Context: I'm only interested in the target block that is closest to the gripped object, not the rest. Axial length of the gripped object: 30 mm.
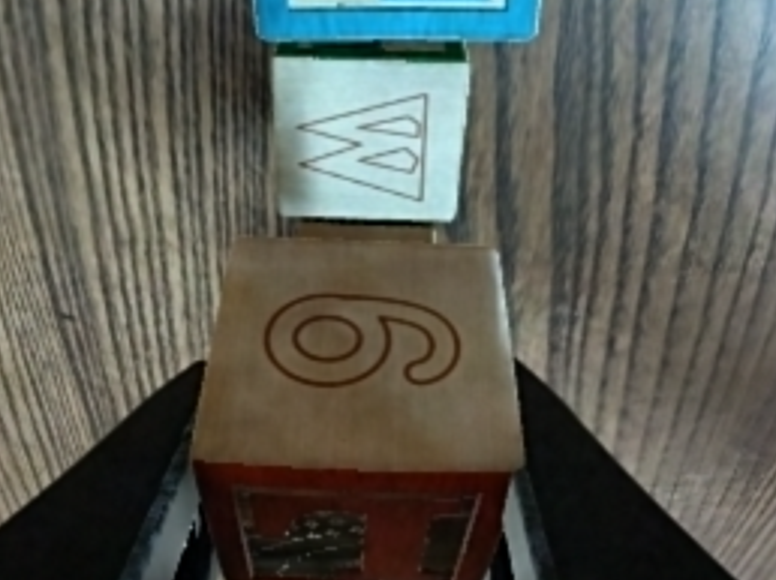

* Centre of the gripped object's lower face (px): x=361, y=323
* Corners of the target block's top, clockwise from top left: x=269, y=56, x=472, y=62, x=455, y=224, x=276, y=218
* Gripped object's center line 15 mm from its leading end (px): x=358, y=425
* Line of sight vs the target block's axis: 31.5°
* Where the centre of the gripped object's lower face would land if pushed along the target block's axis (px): x=368, y=165
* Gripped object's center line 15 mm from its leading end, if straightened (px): x=357, y=418
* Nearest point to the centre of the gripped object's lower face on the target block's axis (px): x=361, y=301
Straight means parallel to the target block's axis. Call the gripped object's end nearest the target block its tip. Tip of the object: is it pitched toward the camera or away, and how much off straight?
Toward, 4.9°
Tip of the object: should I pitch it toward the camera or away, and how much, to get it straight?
Away, 4.9°
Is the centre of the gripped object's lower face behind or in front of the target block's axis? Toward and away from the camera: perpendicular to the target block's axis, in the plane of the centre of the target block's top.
Behind
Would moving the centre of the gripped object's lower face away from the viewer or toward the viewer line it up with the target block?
Toward
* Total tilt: 5.0°
